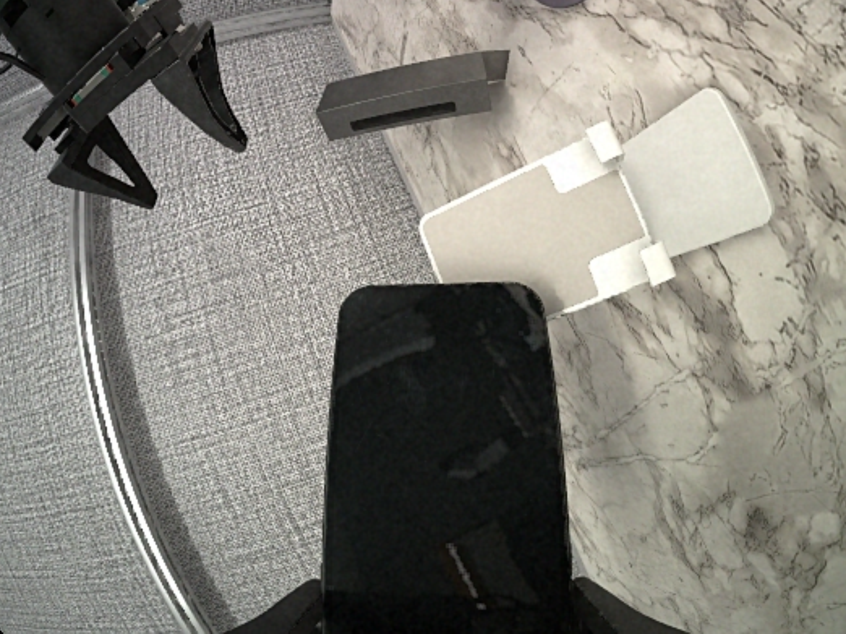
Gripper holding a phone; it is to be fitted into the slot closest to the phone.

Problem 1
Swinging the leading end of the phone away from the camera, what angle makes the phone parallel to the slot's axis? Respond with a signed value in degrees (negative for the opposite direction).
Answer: 1

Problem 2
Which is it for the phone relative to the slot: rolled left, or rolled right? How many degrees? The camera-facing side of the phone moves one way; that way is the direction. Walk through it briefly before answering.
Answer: Across its leading end, its midline runs from (360, 288) to (521, 284)
Matched to the slot, that would run from (364, 295) to (522, 276)
So it's rolled about 11° right
Final answer: 11° right

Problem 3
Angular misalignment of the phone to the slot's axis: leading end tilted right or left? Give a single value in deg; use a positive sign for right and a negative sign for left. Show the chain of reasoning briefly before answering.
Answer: Leading end at (440, 287)
50 mm back along its center line: (444, 427)
If it were straight, that would be at (441, 427)
The difference has a component of 3.0 px right
At about 3.27 px/mm, that's 3.0 / 3.27 = 0.9 mm
Its tail end leans asin(0.9 / 50) = 1° that way, so its leading end points left
Final answer: -1

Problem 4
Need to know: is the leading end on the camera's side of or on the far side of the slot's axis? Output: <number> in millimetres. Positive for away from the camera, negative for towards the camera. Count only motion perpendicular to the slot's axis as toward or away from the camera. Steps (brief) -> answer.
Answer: Leading end at (440, 287), slot at (401, 116)
Gap along the axis ≈ 145.5 mm
Pushed straight in, it lands at (437, 78)
Its miss has a component of 39.8 px towards the camera
Scale that way ≈ 1.3 px/mm
Offset = 39.8 / 1.3 = 30.6 mm
Final answer: -30.6

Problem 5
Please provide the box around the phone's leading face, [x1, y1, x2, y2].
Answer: [358, 279, 522, 293]

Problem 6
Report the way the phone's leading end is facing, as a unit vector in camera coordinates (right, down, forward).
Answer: [-0.01, -0.81, 0.58]

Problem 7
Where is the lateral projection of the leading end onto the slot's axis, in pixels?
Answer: (384, 321)
